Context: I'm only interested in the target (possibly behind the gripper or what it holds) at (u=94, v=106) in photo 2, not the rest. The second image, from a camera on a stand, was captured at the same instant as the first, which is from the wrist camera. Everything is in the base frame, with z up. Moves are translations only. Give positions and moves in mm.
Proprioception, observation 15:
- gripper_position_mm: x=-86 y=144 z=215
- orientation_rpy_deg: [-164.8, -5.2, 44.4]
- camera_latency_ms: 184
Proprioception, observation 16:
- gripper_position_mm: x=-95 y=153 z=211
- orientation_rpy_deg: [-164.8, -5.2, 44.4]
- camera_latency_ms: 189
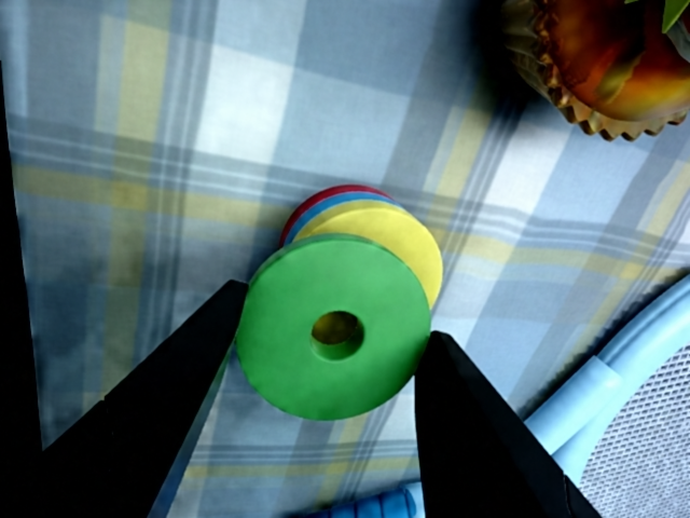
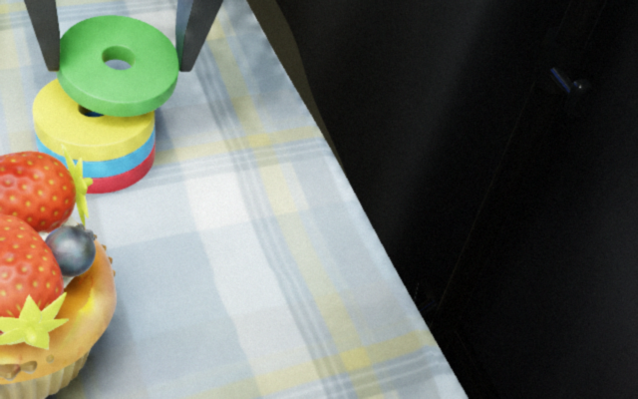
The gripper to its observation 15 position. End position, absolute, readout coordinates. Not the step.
x=-86 y=144 z=215
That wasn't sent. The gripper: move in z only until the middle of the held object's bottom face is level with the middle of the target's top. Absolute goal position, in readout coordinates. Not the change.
x=-95 y=153 z=201
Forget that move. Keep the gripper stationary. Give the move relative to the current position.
x=0 y=0 z=0
